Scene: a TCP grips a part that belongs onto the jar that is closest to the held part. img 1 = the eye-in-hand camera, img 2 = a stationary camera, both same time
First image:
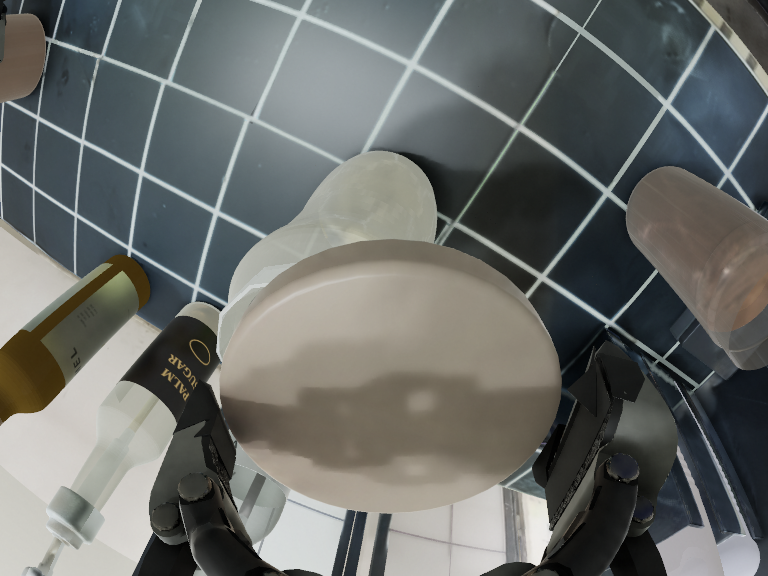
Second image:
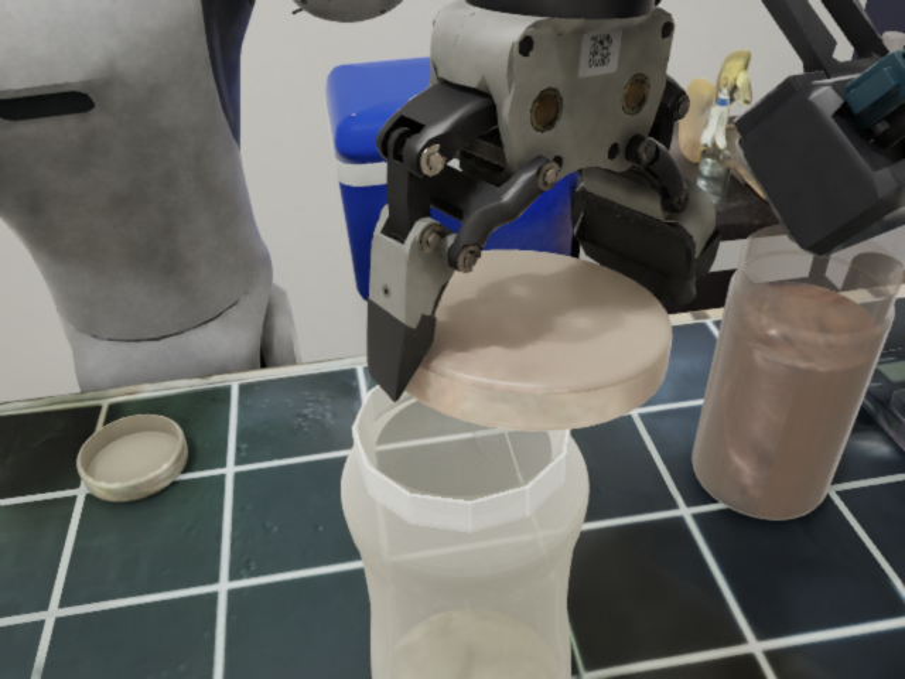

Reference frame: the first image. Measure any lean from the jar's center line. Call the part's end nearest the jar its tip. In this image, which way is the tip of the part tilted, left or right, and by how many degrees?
Left, 6 degrees

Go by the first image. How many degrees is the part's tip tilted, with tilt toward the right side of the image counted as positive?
-6°

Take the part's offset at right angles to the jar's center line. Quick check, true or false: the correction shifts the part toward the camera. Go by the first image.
False

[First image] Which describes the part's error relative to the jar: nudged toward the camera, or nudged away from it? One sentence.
It's nudged toward the camera.

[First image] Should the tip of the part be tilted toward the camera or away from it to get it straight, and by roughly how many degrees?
Toward the camera, 5°

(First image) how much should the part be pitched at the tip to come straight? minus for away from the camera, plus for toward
+5°
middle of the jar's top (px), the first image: (307, 369)
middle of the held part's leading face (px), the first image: (390, 389)
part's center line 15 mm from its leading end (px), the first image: (390, 422)
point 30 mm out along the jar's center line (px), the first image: (282, 429)
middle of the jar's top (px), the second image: (462, 420)
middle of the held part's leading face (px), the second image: (520, 349)
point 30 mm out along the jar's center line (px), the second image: (459, 354)
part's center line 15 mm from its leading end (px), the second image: (523, 313)
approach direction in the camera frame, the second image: [0.03, 0.80, 0.60]
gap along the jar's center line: 12.3 mm
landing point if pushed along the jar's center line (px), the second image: (520, 374)
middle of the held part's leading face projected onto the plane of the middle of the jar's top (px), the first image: (394, 365)

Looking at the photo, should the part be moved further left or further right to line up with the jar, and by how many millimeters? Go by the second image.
Further left, 21.5 mm

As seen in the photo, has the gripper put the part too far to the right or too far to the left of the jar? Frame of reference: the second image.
It has put it too far to the right.
